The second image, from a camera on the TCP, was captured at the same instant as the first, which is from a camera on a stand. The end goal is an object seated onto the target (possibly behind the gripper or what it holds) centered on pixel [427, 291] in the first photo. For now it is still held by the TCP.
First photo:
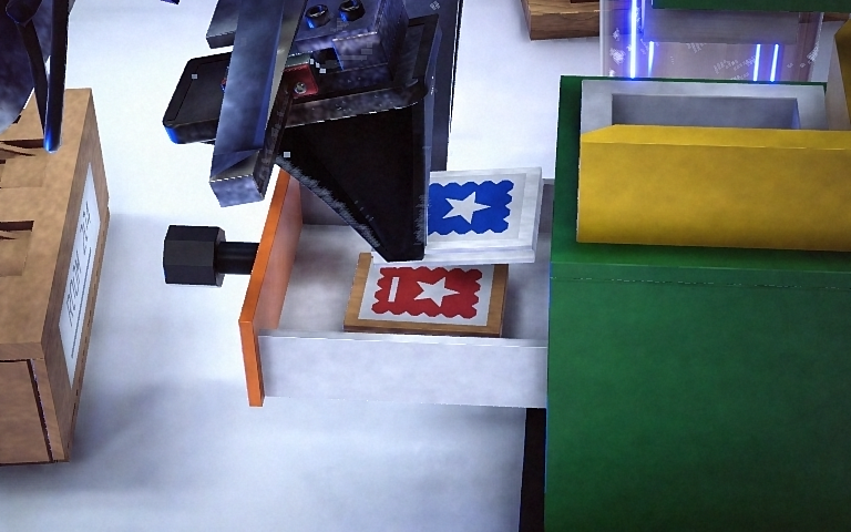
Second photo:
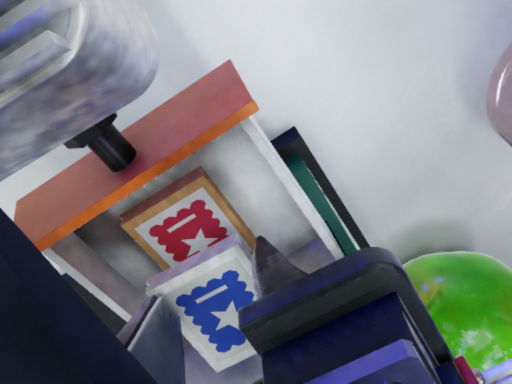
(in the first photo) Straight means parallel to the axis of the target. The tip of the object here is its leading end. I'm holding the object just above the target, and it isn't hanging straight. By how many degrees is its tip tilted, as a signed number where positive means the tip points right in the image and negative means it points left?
8°
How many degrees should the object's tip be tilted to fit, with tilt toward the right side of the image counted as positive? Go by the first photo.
-8°
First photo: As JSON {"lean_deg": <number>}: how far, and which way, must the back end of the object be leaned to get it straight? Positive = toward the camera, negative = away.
{"lean_deg": -3}
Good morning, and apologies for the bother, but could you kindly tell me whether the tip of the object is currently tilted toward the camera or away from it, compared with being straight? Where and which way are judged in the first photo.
Away
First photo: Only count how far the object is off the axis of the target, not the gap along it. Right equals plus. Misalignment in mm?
9 mm
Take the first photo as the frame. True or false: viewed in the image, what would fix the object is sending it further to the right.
False
